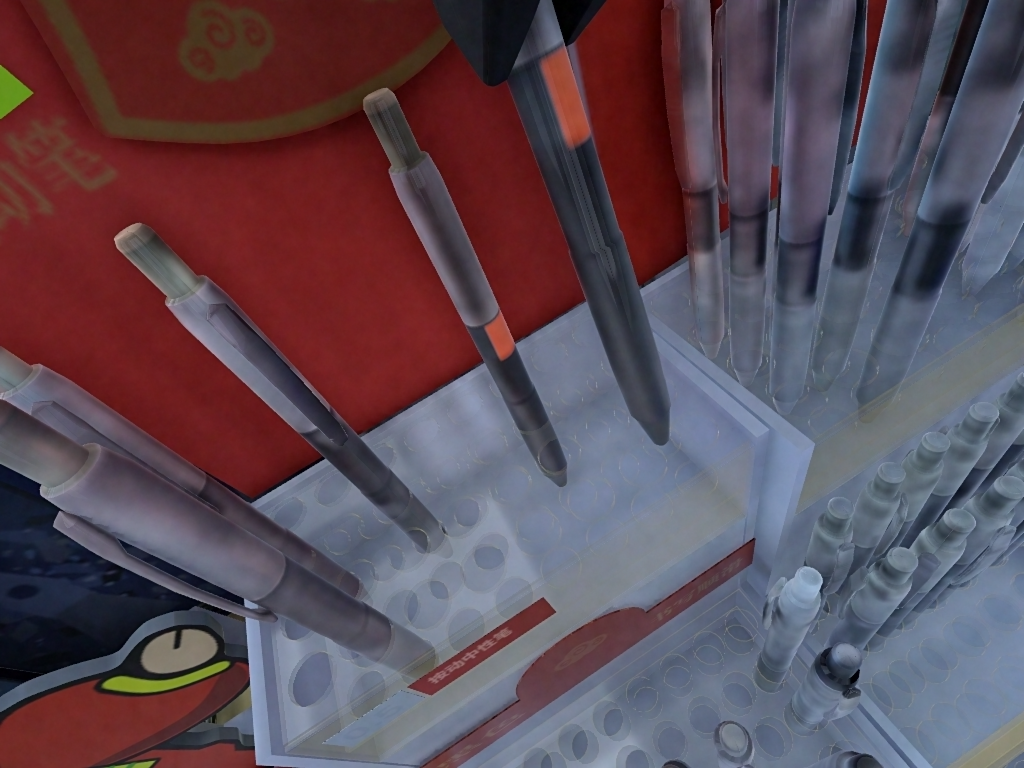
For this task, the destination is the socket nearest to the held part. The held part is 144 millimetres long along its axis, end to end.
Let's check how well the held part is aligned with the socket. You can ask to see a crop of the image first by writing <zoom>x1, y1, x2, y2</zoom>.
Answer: <zoom>570, 360, 760, 550</zoom>
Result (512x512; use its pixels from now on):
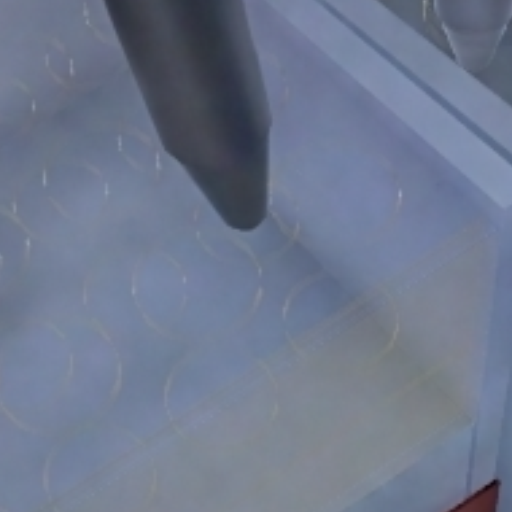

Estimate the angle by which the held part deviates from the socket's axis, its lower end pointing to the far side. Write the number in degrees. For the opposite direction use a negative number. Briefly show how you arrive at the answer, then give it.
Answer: If it were straight, the held part would be seen about 30° from end-on
It's seen about 43° from end-on
Its rear end leans 43 - 30 = 13° to the far side, so its lower end points to the near side
Answer: -13

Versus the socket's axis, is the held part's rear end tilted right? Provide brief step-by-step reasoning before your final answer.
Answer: Lower end at (247, 221)
20 mm back along its center line: (197, 70)
If it were straight, that would be at (232, 101)
The difference has a component of 29.3 px left
At about 12.11 px/mm, that's 29.3 / 12.11 = 2.4 mm
Its rear end leans asin(2.4 / 20) = 7° that way, so its lower end points right
Answer: No

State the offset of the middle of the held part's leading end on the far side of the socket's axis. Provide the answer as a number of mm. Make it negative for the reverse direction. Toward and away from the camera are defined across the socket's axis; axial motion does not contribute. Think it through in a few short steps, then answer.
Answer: Lower end at (247, 221), socket at (196, 279)
Gap along the axis ≈ 10.4 mm
Pushed straight in, it lands at (254, 273)
Its miss has a component of 1.3 px to the near side
Scale that way ≈ 8.8 px/mm
Offset = 1.3 / 8.8 = 0.1 mm
Answer: -0.1
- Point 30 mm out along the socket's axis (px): (163, 112)
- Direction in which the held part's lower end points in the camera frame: [0.39, 0.72, 0.57]
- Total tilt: 14°
